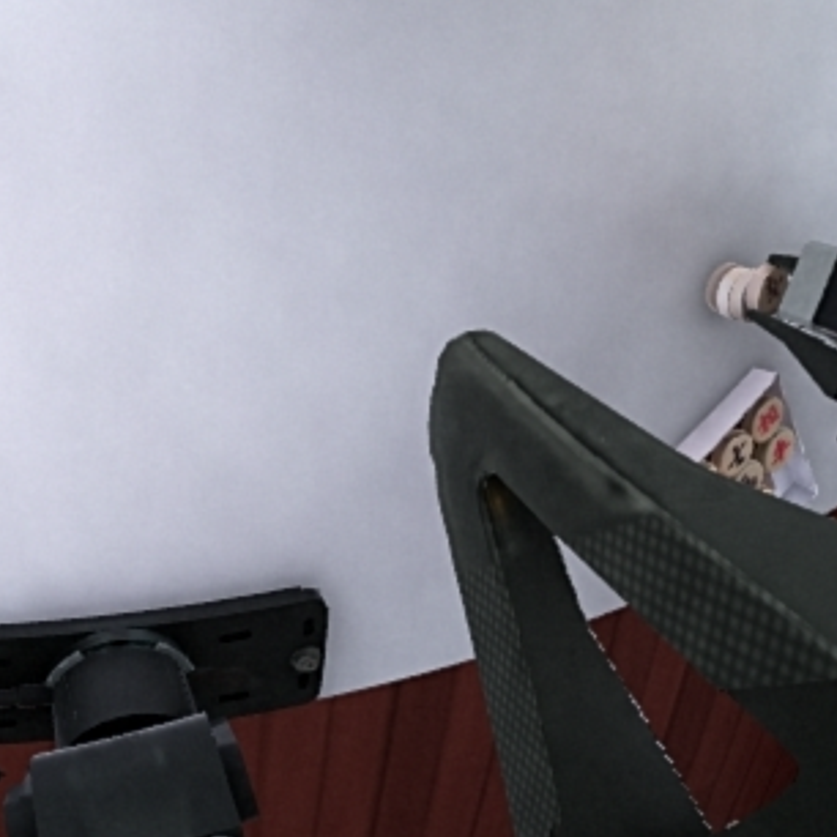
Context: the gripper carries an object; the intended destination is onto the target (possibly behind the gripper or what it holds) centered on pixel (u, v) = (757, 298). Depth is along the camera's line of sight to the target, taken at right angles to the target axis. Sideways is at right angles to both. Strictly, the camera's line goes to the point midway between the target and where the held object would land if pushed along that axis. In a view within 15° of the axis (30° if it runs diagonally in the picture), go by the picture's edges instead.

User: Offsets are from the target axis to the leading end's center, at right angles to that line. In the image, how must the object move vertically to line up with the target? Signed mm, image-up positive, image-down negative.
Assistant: -5.3 mm
